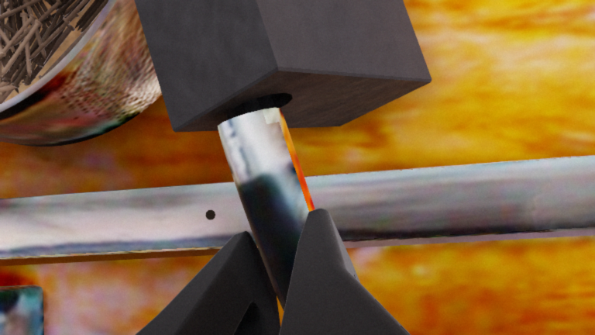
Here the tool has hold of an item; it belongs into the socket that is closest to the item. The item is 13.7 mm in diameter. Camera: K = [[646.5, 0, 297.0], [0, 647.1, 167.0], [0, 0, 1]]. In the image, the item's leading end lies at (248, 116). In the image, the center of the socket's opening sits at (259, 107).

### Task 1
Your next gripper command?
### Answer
Tilt the item's rear end 5 degrees to the near side, pivoting on its leading end. Shift the item 2.7 mm right and 3.7 mm to the far side. Then guide it straight in.
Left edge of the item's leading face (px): (216, 127)
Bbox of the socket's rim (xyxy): [226, 92, 292, 120]
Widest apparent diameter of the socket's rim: 69 px
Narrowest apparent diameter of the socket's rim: 18 px
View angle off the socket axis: 75 degrees
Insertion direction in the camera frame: [-0.31, -0.94, 0.15]
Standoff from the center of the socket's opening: 2.2 mm
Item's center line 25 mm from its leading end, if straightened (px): (286, 236)
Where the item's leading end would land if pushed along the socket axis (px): (245, 106)
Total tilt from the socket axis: 5 degrees
